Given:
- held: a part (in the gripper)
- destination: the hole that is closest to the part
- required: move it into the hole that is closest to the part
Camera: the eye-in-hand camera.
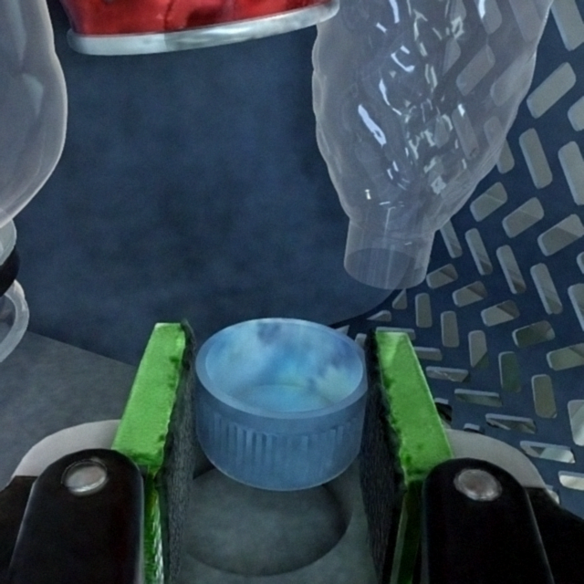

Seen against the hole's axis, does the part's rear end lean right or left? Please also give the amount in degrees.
0.2° left
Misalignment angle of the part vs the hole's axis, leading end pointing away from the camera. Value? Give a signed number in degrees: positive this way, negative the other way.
-1.2
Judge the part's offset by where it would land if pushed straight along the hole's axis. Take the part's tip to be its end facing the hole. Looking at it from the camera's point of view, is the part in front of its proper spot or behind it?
behind
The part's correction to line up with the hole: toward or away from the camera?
Toward
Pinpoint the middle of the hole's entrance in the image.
[257, 491]
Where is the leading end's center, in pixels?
[279, 435]
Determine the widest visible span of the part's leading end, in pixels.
161
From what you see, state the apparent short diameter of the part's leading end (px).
108
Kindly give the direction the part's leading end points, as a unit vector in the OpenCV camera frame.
[-0.06, 0.88, 0.47]
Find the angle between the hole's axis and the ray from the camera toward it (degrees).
43.1
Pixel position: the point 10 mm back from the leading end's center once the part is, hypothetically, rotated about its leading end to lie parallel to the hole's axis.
[282, 392]
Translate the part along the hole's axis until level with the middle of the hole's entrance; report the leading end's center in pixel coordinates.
[277, 468]
